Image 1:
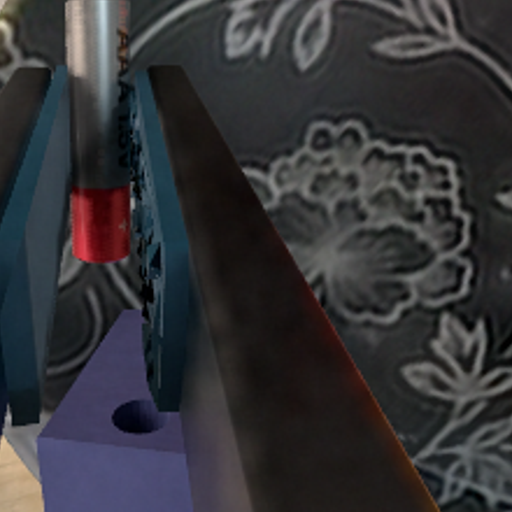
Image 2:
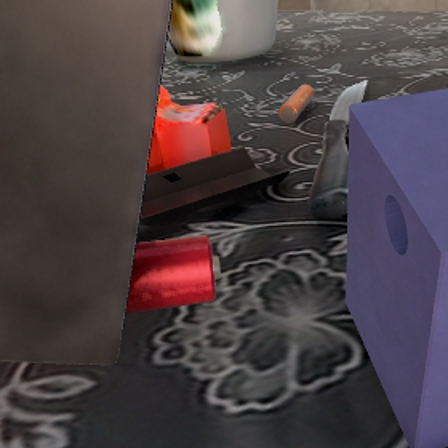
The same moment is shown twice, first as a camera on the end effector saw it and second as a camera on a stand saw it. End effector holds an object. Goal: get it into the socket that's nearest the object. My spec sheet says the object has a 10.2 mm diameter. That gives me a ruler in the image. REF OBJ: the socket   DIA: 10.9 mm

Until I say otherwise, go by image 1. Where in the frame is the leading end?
[101, 259]
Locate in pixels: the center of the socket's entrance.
[140, 415]
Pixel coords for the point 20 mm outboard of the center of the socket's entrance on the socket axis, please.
[131, 313]
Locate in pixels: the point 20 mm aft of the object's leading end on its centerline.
[99, 147]
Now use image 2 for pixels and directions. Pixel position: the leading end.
[219, 266]
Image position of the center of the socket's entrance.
[395, 225]
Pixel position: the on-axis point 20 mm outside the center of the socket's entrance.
[285, 250]
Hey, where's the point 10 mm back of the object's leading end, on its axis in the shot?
[152, 275]
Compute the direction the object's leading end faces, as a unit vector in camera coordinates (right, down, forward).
[0.96, -0.09, 0.27]
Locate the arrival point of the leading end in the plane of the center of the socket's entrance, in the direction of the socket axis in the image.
[404, 224]
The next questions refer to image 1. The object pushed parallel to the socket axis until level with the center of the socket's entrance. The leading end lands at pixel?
[117, 424]
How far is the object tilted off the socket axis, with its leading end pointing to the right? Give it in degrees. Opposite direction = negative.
-4.6
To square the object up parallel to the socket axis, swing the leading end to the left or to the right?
right
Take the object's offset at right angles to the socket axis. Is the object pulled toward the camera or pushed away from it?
pulled
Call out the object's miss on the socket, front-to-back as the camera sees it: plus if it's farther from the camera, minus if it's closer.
-1.9 mm
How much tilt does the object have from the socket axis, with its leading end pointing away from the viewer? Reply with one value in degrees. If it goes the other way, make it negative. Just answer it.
4.3
